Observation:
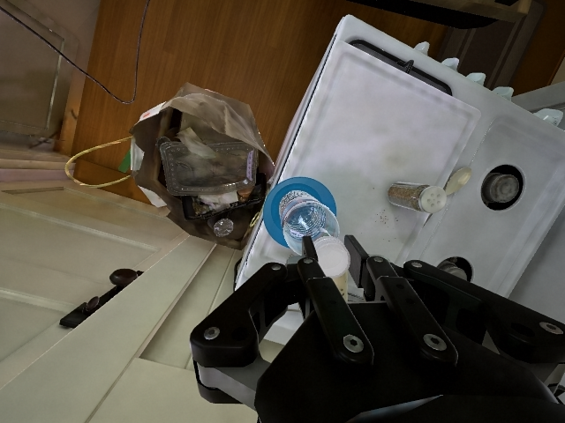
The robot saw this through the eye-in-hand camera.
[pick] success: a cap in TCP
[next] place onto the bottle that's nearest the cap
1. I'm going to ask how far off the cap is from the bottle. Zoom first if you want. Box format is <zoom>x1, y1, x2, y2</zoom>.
<zoom>270, 190, 370, 290</zoom>
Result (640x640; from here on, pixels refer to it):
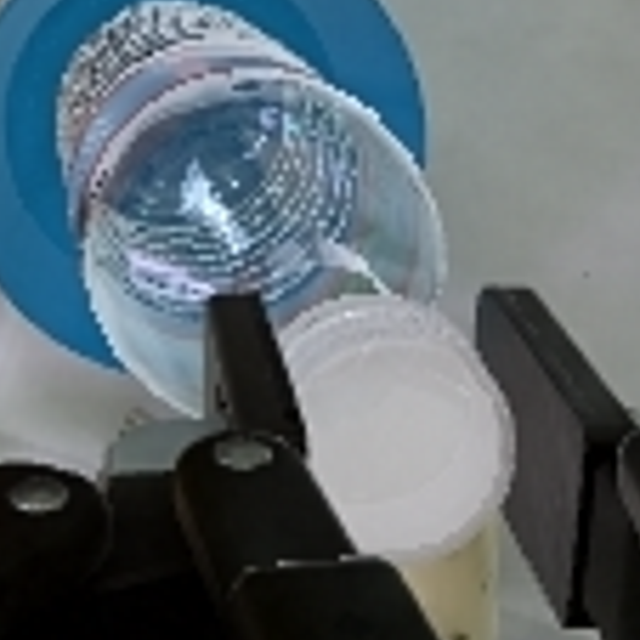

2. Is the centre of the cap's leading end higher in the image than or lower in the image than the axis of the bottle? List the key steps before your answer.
Leading end at (368, 408), bottle at (326, 348)
Gap along the axis ≈ 33.1 mm
Pushed straight on, it lands at (306, 321)
Its miss has a component of 27.6 px toward the top of the picture
Scale that way ≈ 6.71 px/mm
Offset = 27.6 / 6.71 = 4.1 mm
Answer: Higher

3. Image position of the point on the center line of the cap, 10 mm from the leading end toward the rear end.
(386, 439)

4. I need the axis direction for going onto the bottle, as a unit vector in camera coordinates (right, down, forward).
[-0.07, -0.19, 0.98]

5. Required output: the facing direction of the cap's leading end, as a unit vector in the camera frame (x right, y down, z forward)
[0.01, -0.15, 0.99]

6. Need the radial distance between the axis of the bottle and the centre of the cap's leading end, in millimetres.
5.1 mm
